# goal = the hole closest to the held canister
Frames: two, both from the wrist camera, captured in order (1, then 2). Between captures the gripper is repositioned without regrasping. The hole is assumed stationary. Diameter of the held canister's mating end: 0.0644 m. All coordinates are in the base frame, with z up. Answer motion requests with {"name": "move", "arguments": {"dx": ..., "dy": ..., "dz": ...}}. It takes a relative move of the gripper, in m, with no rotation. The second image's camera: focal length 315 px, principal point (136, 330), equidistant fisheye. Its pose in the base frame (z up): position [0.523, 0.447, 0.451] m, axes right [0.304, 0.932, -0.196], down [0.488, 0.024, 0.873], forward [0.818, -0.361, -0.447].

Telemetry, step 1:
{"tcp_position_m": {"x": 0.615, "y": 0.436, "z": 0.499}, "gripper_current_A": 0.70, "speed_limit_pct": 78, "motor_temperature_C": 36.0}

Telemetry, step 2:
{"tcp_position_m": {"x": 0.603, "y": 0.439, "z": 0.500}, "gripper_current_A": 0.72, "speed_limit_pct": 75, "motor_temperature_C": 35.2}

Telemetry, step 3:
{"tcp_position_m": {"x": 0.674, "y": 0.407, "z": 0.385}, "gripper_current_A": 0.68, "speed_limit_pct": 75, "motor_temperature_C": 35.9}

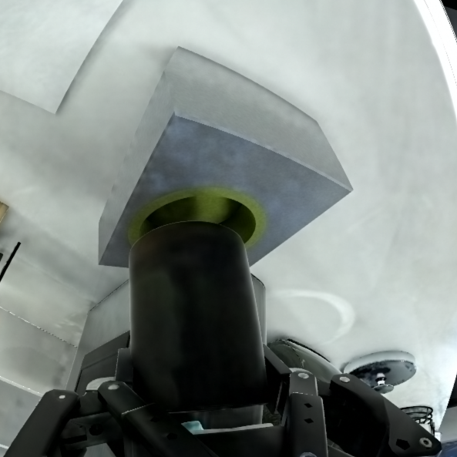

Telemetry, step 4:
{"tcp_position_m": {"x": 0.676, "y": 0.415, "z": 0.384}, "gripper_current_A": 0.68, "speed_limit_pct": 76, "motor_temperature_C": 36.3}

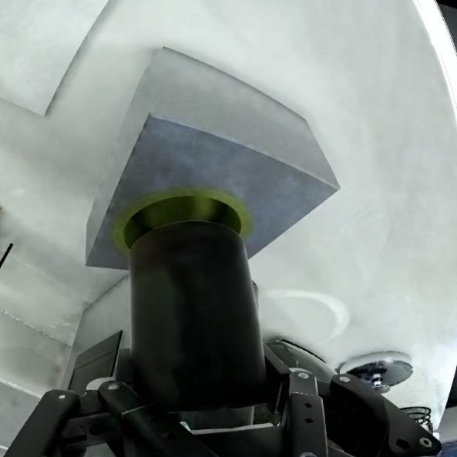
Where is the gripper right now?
{"x": 0.676, "y": 0.415, "z": 0.384}
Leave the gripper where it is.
{"name": "move", "arguments": {"dx": 0.000, "dy": 0.000, "dz": 0.000}}
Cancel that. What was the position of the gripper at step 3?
{"x": 0.674, "y": 0.407, "z": 0.385}
